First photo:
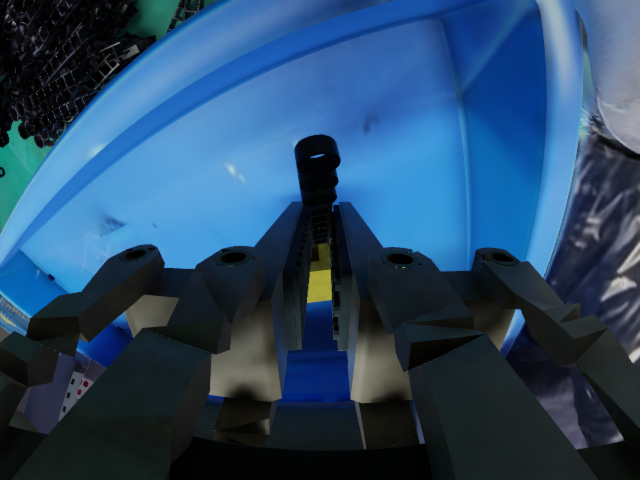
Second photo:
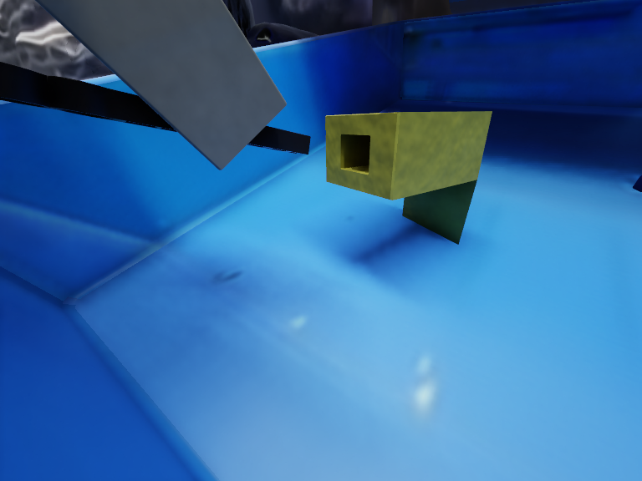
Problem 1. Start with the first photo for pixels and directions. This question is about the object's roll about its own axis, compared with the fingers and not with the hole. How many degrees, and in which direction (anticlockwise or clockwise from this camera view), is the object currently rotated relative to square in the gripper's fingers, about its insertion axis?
10°, anticlockwise

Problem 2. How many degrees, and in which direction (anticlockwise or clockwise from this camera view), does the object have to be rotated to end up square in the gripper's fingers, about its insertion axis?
10°, clockwise

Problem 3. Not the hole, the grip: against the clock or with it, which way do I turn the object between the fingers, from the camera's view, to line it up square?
with

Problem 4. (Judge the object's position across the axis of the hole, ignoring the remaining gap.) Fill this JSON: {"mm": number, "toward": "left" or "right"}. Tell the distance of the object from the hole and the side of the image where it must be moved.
{"mm": 6.8, "toward": "left"}

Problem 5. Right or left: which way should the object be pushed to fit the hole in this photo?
It should be pushed to the left.

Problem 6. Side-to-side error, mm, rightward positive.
6.8 mm

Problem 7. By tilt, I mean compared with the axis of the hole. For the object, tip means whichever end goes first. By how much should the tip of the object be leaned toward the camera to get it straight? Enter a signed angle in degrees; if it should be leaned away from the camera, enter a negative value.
13°

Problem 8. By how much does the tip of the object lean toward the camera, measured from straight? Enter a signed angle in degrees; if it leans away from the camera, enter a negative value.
-13°

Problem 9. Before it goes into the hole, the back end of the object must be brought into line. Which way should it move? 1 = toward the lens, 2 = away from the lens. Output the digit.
2

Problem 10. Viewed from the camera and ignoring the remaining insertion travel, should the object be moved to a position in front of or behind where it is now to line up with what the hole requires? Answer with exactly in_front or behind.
behind
